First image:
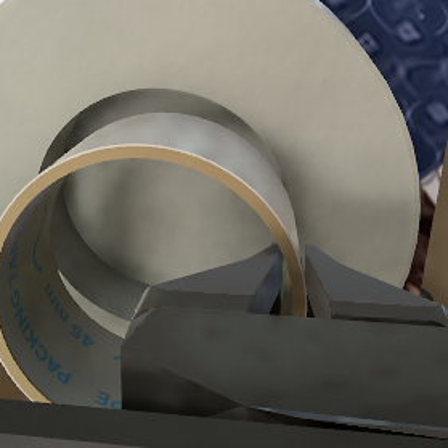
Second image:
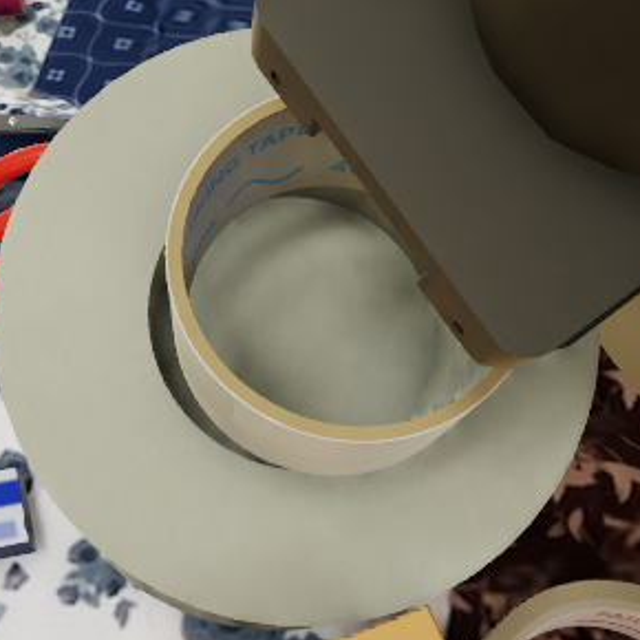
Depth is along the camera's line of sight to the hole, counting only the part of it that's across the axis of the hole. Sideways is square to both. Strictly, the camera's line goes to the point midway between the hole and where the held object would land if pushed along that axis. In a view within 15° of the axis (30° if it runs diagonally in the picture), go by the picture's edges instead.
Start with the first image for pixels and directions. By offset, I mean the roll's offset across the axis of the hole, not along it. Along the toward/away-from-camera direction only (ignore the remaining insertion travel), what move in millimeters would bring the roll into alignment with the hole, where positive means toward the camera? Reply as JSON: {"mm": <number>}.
{"mm": 4.3}

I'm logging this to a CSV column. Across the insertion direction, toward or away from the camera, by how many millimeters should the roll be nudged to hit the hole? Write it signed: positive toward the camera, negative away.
4.3

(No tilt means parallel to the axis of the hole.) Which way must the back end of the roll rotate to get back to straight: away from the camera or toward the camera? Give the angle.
Away from the camera, 5.4°

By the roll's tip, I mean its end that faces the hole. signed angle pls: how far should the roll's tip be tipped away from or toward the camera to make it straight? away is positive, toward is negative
-5.4°

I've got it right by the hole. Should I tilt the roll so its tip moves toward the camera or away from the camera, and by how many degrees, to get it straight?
Tip toward the camera, 5.4°

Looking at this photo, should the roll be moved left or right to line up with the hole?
It should be moved left.
